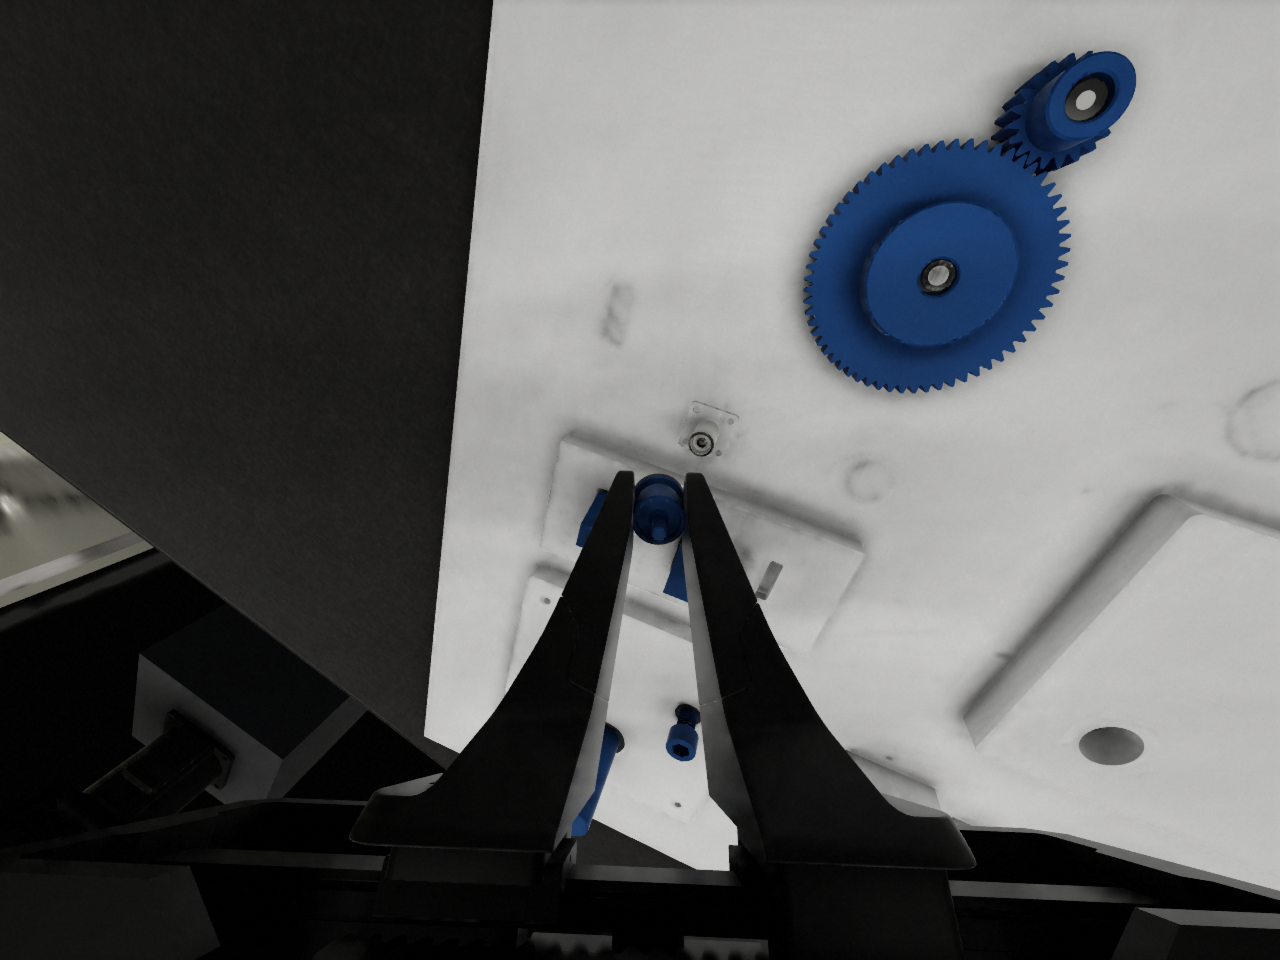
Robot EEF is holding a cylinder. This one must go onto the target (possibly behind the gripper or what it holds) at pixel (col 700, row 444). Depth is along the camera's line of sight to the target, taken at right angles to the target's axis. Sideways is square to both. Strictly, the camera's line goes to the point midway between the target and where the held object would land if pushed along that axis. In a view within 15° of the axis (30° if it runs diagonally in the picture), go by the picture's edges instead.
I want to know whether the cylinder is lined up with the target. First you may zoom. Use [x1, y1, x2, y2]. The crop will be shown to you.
[580, 390, 770, 580]
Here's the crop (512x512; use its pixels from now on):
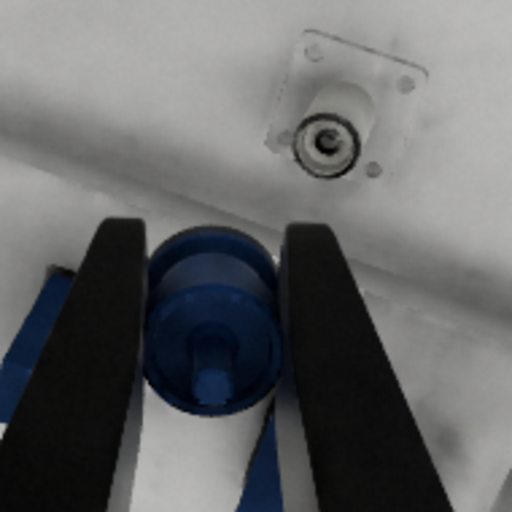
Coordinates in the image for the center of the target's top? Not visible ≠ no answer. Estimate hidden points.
(325, 147)
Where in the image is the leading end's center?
(210, 290)
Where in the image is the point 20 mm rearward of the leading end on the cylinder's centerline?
(212, 379)
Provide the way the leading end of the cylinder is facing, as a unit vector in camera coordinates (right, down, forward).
[0.03, -0.35, 0.94]
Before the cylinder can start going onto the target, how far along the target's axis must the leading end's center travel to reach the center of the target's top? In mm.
33 mm
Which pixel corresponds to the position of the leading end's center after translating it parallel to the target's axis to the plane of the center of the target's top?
(272, 184)
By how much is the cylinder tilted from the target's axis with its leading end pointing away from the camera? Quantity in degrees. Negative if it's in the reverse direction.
+8
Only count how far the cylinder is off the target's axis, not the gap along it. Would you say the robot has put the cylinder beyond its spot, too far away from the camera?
Yes
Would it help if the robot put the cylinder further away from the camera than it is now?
No
